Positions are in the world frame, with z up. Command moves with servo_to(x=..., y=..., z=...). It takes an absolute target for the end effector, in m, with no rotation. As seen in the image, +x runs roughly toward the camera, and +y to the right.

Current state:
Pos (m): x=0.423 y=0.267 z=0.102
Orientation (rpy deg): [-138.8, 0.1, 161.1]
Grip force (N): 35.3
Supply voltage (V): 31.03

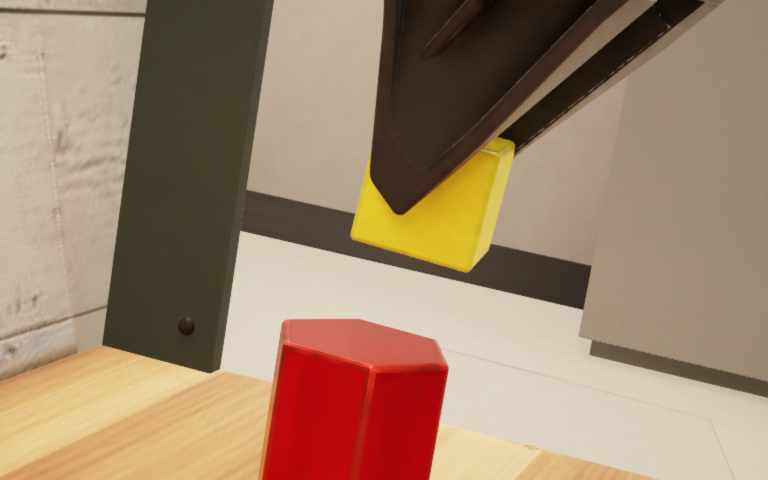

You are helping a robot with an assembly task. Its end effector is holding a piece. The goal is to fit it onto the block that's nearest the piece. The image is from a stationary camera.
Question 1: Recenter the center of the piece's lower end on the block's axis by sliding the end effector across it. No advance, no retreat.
servo_to(x=0.448, y=0.259, z=0.102)
